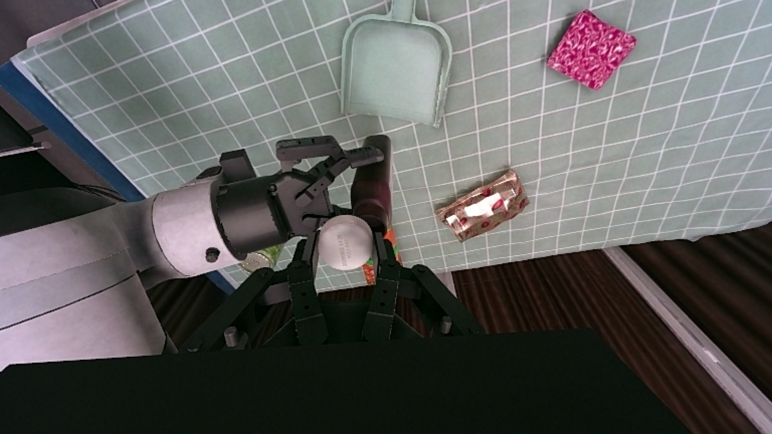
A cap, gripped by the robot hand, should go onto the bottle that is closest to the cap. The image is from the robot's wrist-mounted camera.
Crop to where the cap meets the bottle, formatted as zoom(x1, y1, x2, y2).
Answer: zoom(300, 160, 420, 280)
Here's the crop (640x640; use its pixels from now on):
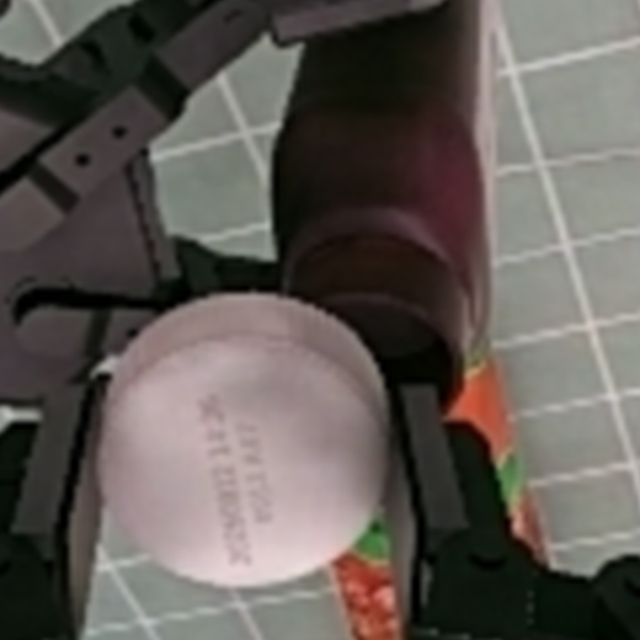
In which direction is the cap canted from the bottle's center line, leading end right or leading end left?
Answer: left
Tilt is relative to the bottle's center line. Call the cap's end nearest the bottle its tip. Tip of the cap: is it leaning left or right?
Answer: Left.
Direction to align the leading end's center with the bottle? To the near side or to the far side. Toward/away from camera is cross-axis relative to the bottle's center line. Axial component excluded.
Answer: far side
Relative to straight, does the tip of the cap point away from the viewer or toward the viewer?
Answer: away
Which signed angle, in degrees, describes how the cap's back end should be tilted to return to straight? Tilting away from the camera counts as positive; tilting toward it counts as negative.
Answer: +12°
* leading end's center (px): x=248, y=415
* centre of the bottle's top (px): x=367, y=370
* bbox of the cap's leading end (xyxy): [104, 290, 387, 529]
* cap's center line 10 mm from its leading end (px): x=247, y=452
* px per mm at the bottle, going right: 5.7
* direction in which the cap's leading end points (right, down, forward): [-0.12, -0.46, 0.88]
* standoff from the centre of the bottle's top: 34 mm
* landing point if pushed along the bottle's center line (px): x=277, y=279
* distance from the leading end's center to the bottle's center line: 25 mm
